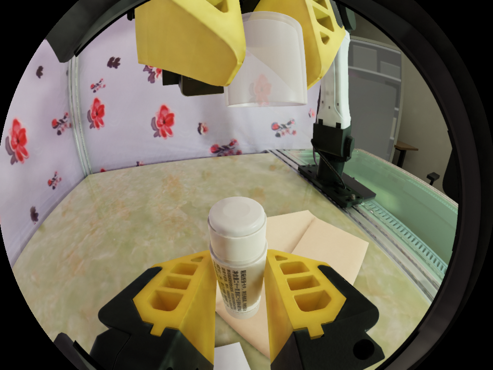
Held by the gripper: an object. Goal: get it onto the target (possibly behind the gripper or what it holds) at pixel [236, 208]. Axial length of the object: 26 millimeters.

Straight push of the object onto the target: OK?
No. Tilt the object's upper end 4 degrees right and 5 degrees towards the camera, pivoting on its bottom. Shift the object 9.1 mm left and 4.4 mm towards the camera. Then push it straight on.
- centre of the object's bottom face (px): (266, 104)
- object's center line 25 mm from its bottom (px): (261, 33)
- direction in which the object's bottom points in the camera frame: [0.06, 0.92, 0.39]
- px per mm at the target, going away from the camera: 1.6
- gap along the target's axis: 35.8 mm
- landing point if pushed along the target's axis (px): (261, 202)
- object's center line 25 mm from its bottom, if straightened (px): (267, 31)
